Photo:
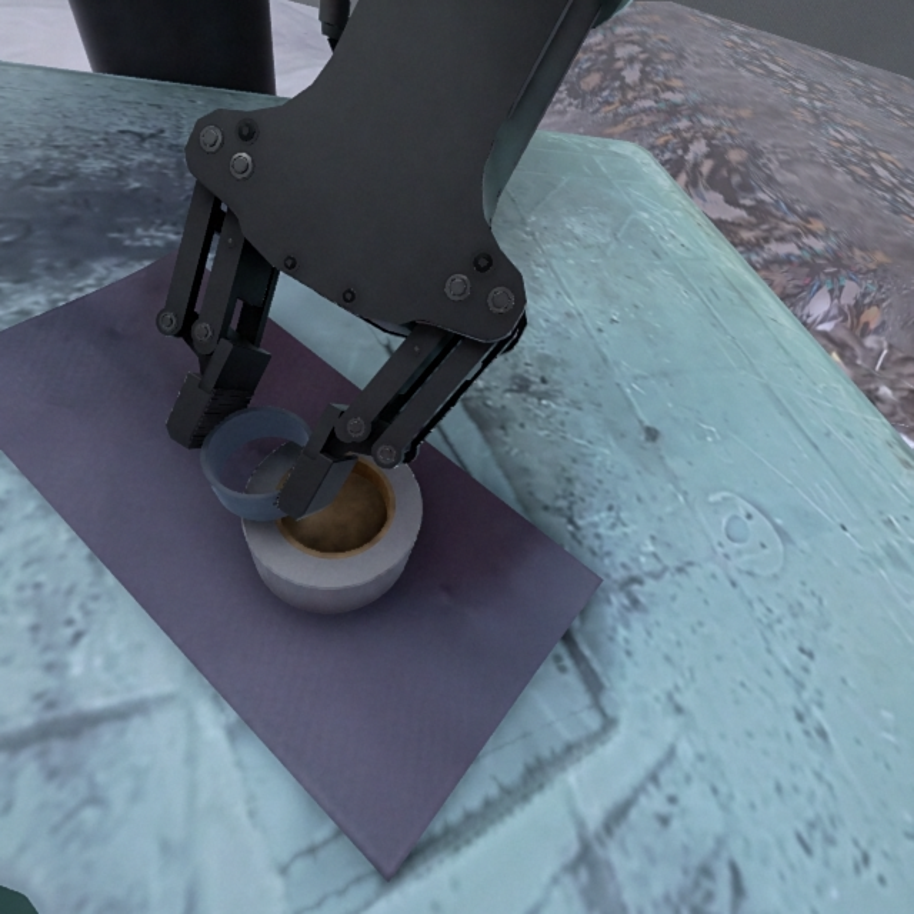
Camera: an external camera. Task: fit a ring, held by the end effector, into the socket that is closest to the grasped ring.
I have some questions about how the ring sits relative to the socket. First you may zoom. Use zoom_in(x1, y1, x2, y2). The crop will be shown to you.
zoom_in(0, 310, 440, 750)
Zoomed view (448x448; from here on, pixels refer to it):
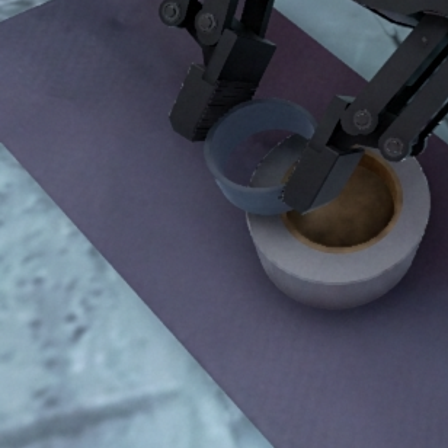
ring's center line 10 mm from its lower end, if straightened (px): (269, 149)

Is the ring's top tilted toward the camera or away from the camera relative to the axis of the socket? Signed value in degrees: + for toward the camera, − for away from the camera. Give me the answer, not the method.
3

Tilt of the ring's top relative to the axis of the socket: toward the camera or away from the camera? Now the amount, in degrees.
toward, 3°
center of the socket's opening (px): (342, 195)

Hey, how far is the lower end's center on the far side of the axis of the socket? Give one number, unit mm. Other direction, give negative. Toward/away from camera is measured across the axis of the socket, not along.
10.1
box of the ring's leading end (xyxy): [218, 124, 325, 214]
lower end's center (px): (273, 167)

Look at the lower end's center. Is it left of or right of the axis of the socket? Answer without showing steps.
left

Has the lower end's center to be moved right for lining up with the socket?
yes

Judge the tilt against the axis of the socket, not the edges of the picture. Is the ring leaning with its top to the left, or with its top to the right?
Top to the left

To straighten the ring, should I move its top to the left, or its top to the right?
Top to the right
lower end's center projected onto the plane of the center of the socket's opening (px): (274, 172)
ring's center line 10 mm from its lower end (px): (267, 150)
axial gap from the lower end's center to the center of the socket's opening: 3.1 mm
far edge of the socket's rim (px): (336, 149)
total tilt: 4°
